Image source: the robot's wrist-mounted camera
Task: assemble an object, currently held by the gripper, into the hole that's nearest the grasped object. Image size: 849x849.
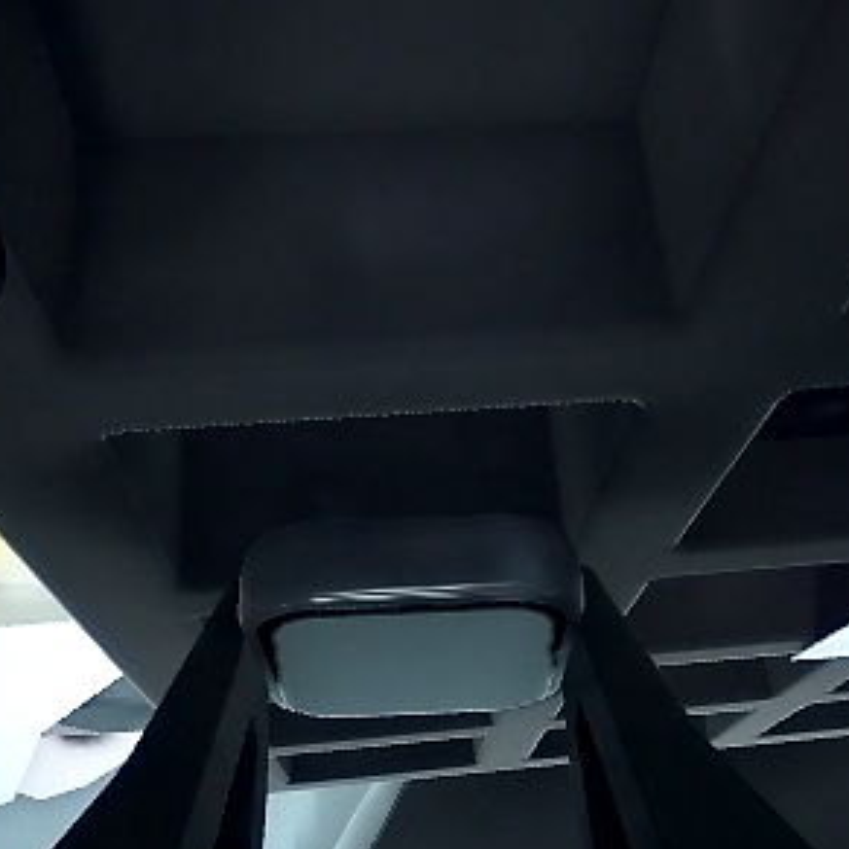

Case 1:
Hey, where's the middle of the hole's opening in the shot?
(377, 510)
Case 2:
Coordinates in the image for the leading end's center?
(412, 576)
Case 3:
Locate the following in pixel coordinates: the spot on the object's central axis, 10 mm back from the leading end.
(415, 657)
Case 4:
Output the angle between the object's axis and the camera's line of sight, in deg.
68 deg
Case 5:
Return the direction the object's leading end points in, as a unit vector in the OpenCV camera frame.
[-0.05, -0.86, 0.50]
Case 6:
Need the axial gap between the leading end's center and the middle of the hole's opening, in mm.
12 mm
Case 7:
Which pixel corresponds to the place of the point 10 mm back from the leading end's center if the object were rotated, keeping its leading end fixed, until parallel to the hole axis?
(419, 658)
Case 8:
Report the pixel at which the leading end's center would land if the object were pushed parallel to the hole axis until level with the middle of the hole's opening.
(404, 479)
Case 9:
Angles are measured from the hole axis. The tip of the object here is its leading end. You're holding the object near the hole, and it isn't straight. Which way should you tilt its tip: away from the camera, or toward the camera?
toward
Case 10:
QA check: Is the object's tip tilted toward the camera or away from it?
The tip is tilted 5° away from the camera.
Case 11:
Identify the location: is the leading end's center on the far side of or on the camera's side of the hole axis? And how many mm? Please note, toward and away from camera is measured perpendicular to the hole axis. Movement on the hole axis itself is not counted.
Camera's side, 10 mm
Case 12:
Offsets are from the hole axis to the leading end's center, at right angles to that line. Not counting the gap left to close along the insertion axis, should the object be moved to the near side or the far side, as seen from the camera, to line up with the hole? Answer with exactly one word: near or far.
far
